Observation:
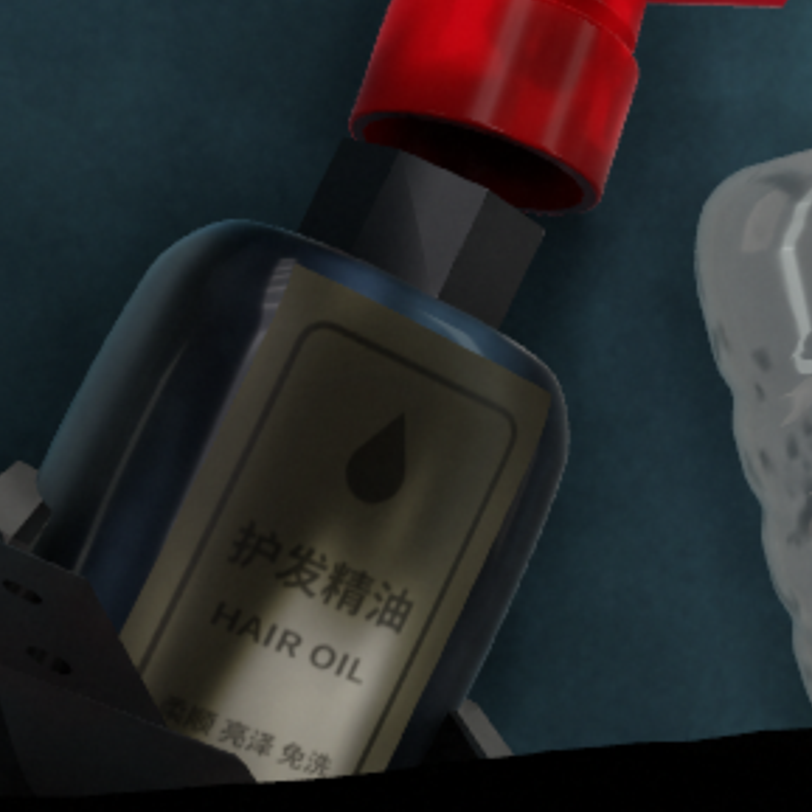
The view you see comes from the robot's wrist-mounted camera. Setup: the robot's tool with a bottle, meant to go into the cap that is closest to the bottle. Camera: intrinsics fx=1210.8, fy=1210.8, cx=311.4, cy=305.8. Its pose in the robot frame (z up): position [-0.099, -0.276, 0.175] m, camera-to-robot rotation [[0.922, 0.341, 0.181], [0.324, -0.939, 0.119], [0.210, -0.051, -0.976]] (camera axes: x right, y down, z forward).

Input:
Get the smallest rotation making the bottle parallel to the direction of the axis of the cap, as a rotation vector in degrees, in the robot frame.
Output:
[-6, 0, 6]
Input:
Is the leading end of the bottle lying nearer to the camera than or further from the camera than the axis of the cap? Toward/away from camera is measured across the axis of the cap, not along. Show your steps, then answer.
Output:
Leading end at (442, 191), cap at (471, 166)
Gap along the axis ≈ 6.4 mm
Pushed straight in, it lands at (459, 139)
Its miss has a component of 21.9 px nearer to the camera
Scale that way ≈ 2.5 px/mm
Offset = 21.9 / 2.5 = 8.8 mm
Answer: nearer
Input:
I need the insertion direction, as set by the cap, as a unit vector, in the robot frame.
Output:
[0.00, 1.00, -0.02]
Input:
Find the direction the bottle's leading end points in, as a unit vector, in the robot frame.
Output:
[0.10, 0.99, 0.09]
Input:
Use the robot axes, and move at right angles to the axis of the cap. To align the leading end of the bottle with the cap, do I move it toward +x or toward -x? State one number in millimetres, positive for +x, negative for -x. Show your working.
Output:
Move to the right ≈ 2.3 mm, along [0.97, 0.00, 0.26]
Move further from the camera ≈ 8.8 mm, along [0.26, -0.01, -0.96]
x: 2.3 × 0.97 + 8.8 × 0.26 = 4.5 mm
Answer: 4.5
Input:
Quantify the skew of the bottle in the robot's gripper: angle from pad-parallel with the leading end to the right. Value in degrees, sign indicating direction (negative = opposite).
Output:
-3
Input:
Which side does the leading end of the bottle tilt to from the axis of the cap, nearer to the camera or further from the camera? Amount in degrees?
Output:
4° nearer
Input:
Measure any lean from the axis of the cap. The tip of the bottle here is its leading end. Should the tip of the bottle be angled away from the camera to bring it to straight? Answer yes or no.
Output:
yes
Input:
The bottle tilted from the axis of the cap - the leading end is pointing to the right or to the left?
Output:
right
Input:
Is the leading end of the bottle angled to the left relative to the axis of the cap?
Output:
no
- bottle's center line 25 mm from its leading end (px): (346, 391)
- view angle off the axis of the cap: 74°
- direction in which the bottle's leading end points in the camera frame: [0.44, -0.90, 0.05]
